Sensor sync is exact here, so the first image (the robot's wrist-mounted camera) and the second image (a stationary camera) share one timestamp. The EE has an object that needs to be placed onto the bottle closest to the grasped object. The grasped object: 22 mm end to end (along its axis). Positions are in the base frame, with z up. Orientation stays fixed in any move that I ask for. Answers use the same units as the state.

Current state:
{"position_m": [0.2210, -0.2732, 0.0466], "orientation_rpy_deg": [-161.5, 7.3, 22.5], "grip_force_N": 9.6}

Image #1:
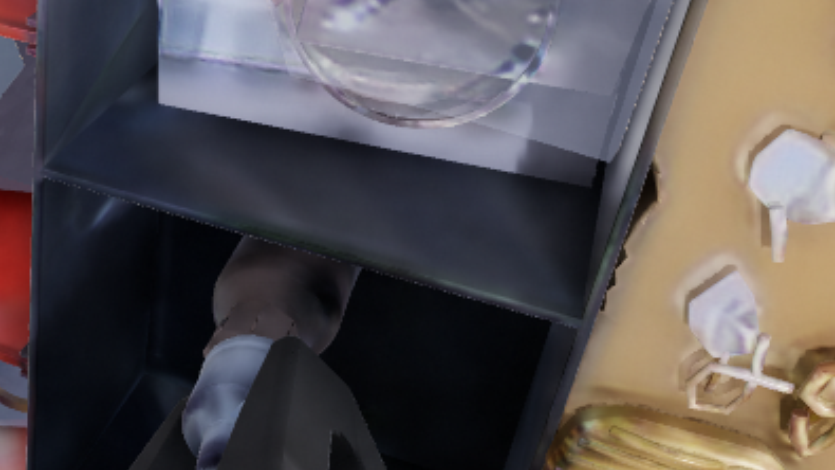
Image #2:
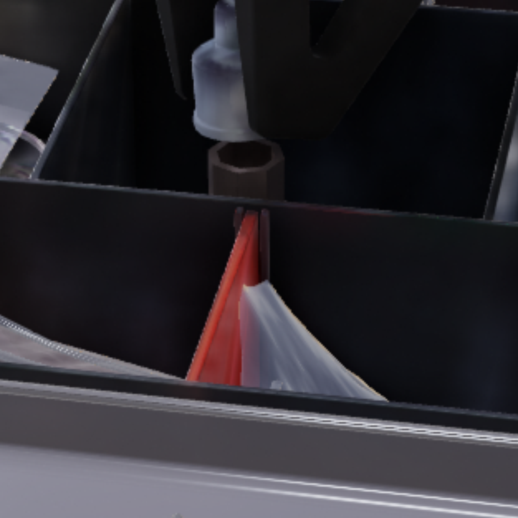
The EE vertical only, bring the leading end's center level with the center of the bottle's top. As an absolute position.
[0.2210, -0.2732, 0.0424]
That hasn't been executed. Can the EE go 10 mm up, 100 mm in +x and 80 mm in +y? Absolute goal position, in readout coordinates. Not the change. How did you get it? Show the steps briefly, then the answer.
Now at [0.2210, -0.2732, 0.0466]
Move by [0.1000, 0.0800, 0.0100]
x: 0.2210 + 0.1000 = 0.3210
y: -0.2732 + 0.0800 = -0.1932
z: 0.0466 + 0.0100 = 0.0566
Answer: [0.3210, -0.1932, 0.0566]
